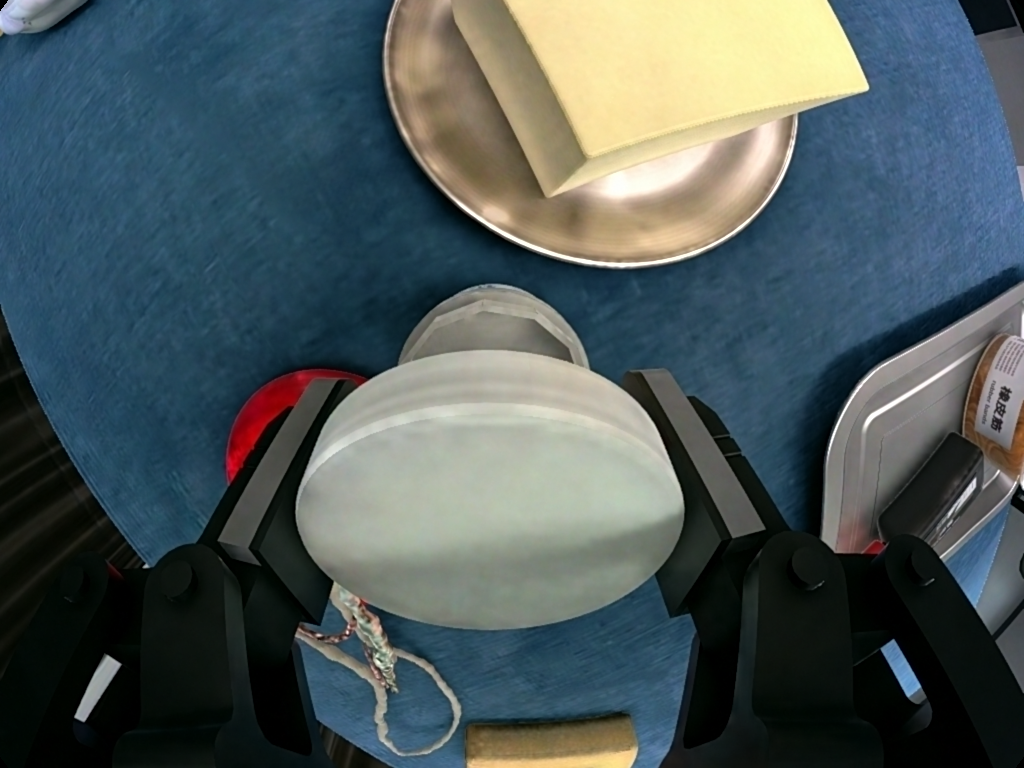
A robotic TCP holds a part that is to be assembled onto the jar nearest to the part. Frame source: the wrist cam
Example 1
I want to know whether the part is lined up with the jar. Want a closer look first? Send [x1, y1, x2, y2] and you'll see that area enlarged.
[310, 190, 790, 670]
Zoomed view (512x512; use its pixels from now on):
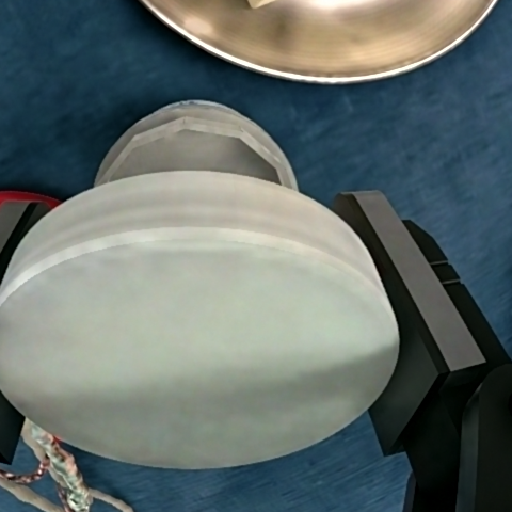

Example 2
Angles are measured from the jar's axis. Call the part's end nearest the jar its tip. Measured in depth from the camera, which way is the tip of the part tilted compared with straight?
Toward the camera

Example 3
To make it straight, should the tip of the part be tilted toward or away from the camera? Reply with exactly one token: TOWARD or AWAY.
AWAY
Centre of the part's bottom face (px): [191, 329]
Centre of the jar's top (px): [194, 229]
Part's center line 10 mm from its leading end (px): [192, 391]
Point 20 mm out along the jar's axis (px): [194, 270]
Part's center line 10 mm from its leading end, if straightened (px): [191, 374]
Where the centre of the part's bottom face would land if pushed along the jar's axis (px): [193, 230]
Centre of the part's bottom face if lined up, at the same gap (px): [193, 328]
